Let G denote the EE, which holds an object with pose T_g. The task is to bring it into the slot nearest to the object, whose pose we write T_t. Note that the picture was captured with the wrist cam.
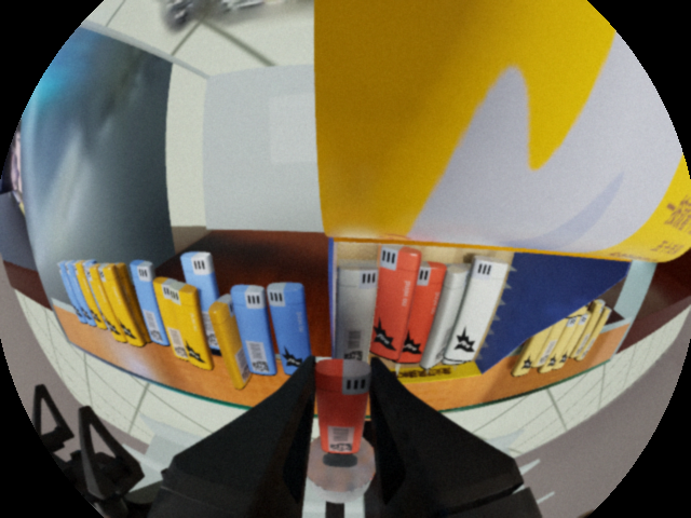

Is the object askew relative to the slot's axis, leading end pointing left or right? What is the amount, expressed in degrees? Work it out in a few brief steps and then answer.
Leading end at x=340, y=447
50 mm back along its center line: x=341, y=407
If it were straight, that would be at x=342, y=409
The difference has a component of 0.5 px left
At about 2.0 px/mm, that's 0.5 / 2.0 = 0.2 mm
Its tail end leans asin(0.2 / 50) = 0° that way
Final answer: 0°
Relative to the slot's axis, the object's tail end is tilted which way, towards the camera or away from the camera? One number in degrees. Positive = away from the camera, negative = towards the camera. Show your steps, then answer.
Leading end at x=340, y=447
50 mm back along its center line: x=341, y=407
If it were straight, that would be at x=342, y=409
The difference has a component of 2.0 px away from the camera
At about 1.58 px/mm, that's 2.0 / 1.58 = 1.3 mm
Its tail end leans asin(1.3 / 50) = 1° that way, so its leading end points towards the camera
Final answer: 1
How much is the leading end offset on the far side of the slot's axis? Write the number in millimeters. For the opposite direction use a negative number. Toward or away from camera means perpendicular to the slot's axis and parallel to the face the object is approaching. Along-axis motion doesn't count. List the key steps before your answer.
Leading end at x=340, y=447, slot at x=340, y=460
Gap along the axis ≈ 28.8 mm
Pushed straight in, it lands at x=339, y=461
Its miss has a component of 1.1 px towards the camera
Scale that way ≈ 1.14 px/mm
Offset = 1.1 / 1.14 = 1.0 mm
Final answer: -1.0
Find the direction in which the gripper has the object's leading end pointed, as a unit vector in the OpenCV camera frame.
[-0.03, 0.94, 0.35]
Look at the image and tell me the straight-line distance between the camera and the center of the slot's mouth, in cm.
20.1 cm
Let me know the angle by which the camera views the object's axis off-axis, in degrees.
25°
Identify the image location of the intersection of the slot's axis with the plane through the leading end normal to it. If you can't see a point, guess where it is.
x=340, y=446
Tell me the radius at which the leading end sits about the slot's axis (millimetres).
1.0 mm
